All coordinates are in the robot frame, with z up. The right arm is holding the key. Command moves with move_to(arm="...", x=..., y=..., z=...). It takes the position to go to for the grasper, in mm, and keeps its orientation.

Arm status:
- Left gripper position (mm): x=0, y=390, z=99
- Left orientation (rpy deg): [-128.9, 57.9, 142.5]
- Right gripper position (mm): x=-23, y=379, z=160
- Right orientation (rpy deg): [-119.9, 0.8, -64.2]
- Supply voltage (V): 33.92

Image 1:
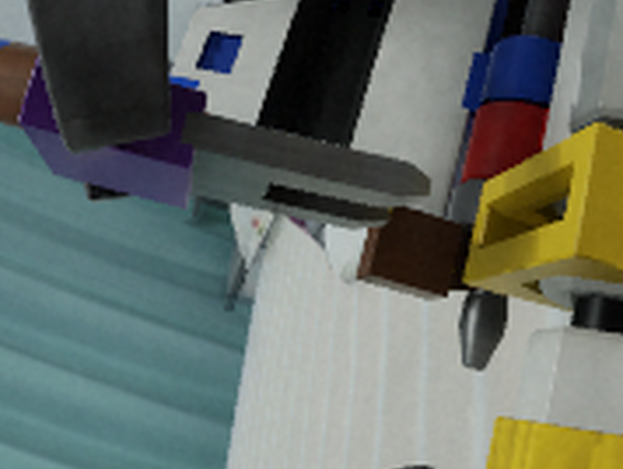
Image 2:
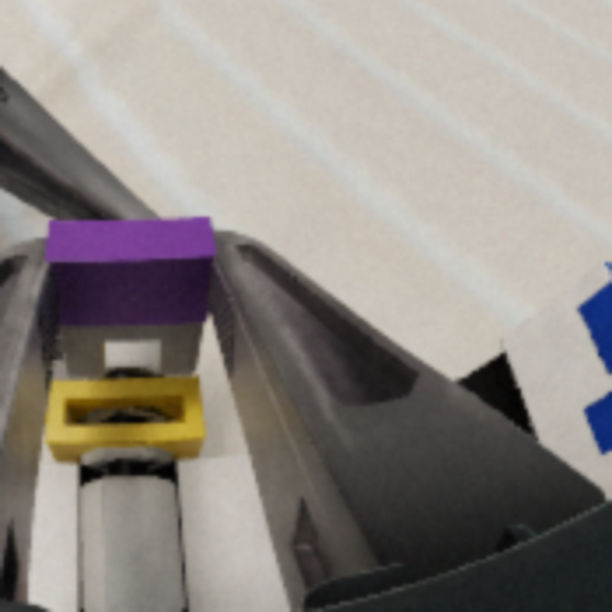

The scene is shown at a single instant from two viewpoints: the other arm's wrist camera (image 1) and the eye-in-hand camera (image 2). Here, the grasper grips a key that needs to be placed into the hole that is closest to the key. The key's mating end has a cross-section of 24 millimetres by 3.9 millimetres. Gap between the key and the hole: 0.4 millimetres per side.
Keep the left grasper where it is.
move_to(arm="left", x=0, y=390, z=99)
